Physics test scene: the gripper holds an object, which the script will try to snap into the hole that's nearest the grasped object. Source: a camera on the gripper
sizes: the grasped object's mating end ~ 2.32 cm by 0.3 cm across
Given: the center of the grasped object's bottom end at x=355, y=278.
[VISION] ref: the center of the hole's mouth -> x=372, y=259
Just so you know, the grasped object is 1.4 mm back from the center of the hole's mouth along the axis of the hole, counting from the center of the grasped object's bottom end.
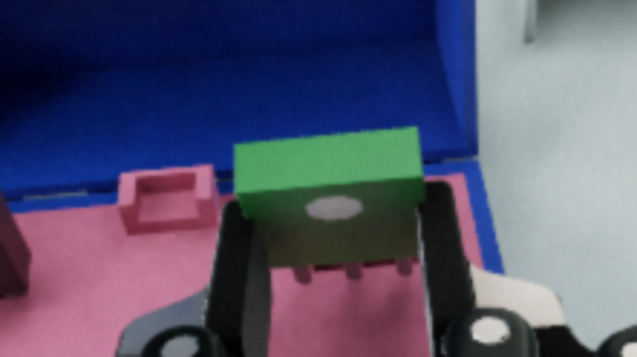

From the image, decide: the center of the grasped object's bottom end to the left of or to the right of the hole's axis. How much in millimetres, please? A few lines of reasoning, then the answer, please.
Leading end at x=355, y=278, hole at x=372, y=259
Gap along the axis ≈ 1.4 mm
Pushed straight in, it lands at x=356, y=282
Its miss has a component of 18.2 px left
Scale that way ≈ 4.93 px/mm
Offset = 18.2 / 4.93 = 3.7 mm
=> 3.7 mm left

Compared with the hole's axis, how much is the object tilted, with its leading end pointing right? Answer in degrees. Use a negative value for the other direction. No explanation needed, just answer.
3

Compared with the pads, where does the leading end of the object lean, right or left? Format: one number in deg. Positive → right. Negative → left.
1

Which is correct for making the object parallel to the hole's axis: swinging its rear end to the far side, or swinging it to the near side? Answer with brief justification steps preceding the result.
If it were straight, the object would be seen about 36° from end-on
It's seen about 20° from end-on
Its rear end leans 36 - 20 = 16° to the near side, so its leading end points to the far side
=> far side

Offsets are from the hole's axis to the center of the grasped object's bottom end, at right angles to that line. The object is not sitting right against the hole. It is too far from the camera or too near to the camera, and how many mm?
Too near to the camera, by 5.4 mm.

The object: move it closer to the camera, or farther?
Farther
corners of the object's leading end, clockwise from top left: x=301, y=278, x=409, y=269, x=410, y=278, x=302, y=287
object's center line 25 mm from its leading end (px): x=343, y=229
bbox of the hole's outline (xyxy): [312, 246, 432, 272]
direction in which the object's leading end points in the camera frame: [0.15, 0.56, 0.82]
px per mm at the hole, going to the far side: 4.0
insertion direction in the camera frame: [0.10, 0.76, 0.64]
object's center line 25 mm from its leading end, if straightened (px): x=348, y=197
